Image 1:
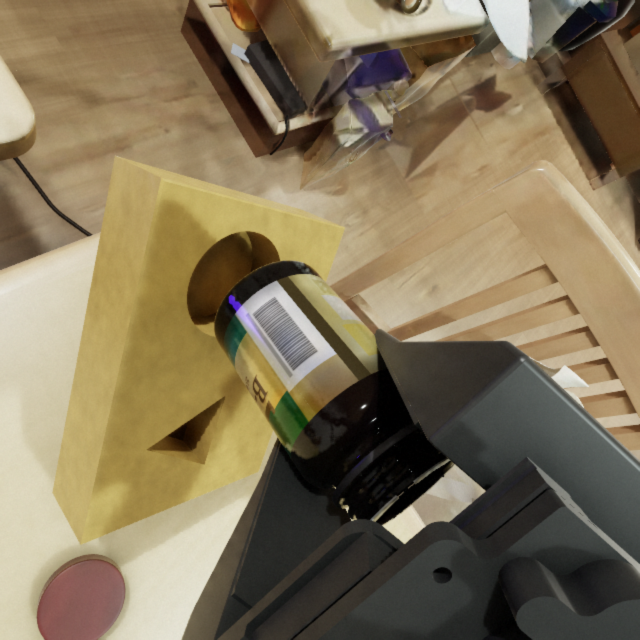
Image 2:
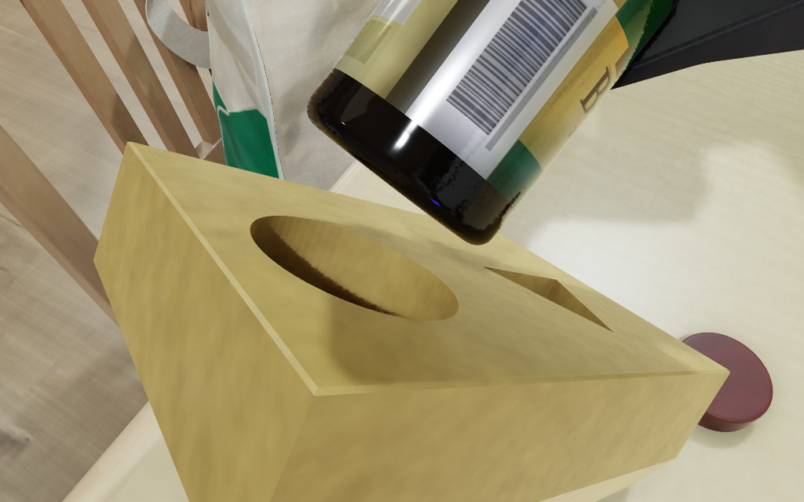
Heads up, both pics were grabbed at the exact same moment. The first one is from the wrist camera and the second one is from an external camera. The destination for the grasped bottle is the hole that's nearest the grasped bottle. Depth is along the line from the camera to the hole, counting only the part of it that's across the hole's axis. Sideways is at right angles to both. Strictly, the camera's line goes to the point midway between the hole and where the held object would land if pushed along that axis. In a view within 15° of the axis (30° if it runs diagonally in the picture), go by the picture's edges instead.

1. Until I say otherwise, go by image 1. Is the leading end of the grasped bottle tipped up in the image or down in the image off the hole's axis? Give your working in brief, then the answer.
Leading end at [266, 305]
50 mm back along its center line: [338, 399]
If it were straight, that would be at [362, 366]
The difference has a component of 41.0 px down in the image
At about 2.99 px/mm, that's 41.0 / 2.99 = 13.7 mm
Its rear end leans asin(13.7 / 50) = 16° that way, so its leading end points up in the image
So: Up
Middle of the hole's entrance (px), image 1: [238, 286]
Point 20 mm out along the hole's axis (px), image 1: [268, 305]
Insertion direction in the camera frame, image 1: [-0.71, -0.43, 0.56]
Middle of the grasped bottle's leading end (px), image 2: [391, 184]
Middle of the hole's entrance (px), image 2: [358, 262]
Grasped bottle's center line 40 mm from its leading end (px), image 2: [510, 27]
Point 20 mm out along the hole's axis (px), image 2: [393, 178]
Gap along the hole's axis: 18.8 mm
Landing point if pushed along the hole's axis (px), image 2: [359, 262]
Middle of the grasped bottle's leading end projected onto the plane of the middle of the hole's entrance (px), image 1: [238, 287]
